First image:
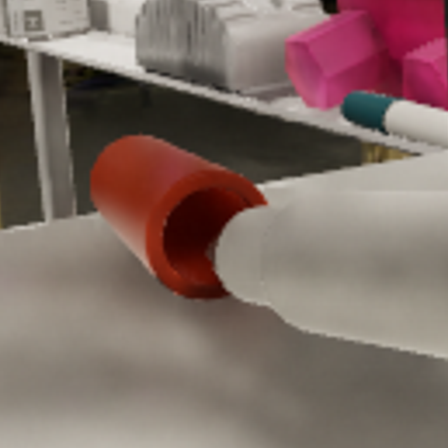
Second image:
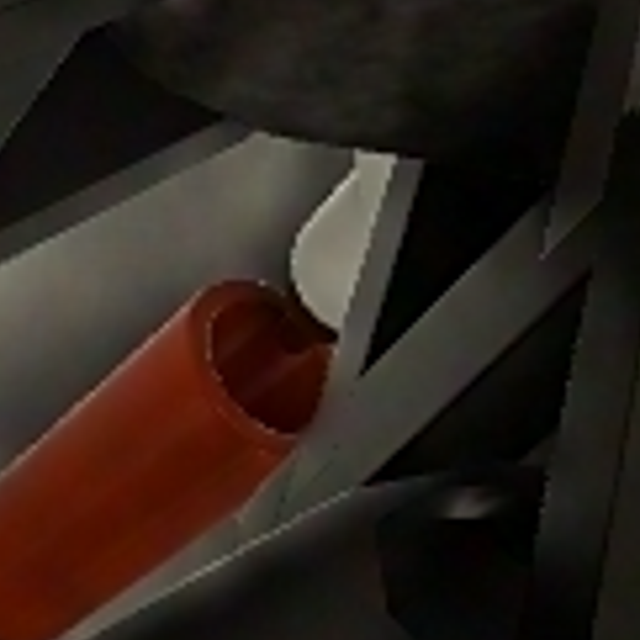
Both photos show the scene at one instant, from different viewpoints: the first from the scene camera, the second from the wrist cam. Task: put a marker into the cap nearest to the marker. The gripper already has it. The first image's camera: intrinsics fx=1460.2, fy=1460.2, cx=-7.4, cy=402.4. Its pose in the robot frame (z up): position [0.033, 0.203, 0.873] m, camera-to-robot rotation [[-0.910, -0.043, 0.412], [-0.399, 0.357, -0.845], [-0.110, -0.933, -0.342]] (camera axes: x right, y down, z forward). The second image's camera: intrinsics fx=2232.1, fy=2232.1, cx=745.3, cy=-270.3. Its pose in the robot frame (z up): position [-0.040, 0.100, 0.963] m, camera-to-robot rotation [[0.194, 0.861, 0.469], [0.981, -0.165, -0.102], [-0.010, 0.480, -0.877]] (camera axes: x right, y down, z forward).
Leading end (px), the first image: (210, 249)
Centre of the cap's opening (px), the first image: (211, 237)
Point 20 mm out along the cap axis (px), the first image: (266, 277)
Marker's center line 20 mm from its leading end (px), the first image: (291, 258)
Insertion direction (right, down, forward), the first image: [-0.17, -0.33, 0.93]
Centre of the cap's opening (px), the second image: (271, 363)
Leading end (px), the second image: (280, 351)
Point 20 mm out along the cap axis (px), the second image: (433, 233)
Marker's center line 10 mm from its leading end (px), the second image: (338, 291)
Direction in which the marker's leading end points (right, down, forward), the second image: [-0.58, 0.63, 0.52]
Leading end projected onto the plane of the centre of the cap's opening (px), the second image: (278, 352)
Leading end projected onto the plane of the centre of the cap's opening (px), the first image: (209, 249)
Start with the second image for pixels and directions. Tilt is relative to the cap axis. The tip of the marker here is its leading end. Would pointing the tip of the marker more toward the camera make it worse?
No
